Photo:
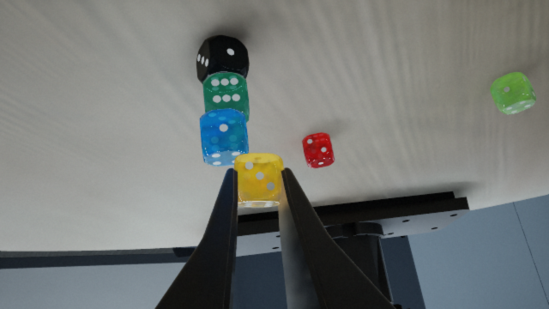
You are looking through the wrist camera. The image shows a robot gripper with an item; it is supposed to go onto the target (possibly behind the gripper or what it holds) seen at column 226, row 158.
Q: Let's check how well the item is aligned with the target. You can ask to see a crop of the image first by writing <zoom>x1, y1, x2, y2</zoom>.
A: <zoom>180, 100, 360, 280</zoom>
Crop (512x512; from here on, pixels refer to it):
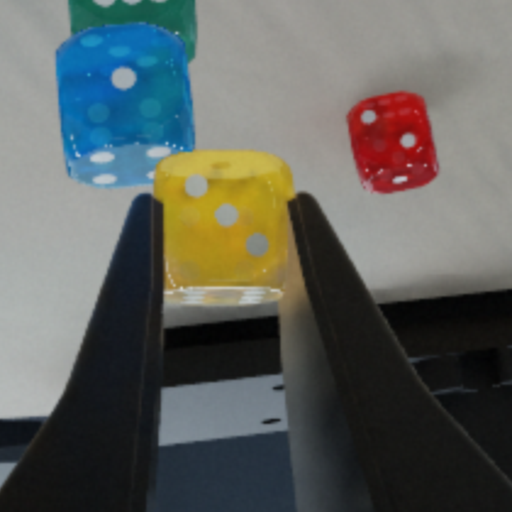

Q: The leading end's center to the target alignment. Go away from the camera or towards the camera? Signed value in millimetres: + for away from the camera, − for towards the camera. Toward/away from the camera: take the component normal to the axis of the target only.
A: +3

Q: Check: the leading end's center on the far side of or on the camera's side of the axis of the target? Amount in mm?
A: camera's side, 3 mm

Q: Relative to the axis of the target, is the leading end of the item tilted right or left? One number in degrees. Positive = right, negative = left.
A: +6.4

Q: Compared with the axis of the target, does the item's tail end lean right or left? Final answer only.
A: left

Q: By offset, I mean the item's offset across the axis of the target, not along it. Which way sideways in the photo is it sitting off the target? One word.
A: right

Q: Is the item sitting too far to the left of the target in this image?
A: No

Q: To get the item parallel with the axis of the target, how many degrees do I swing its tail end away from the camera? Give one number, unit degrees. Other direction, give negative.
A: -8.2

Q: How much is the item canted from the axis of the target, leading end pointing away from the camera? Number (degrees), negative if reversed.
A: -8.2

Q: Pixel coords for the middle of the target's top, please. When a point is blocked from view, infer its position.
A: [131, 166]

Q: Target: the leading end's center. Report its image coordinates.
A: [220, 164]

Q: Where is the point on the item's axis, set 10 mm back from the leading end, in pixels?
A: [222, 258]

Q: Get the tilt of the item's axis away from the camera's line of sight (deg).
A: 75.3°

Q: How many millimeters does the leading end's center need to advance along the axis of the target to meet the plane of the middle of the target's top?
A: 2 mm

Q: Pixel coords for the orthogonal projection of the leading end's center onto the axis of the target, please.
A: [133, 186]
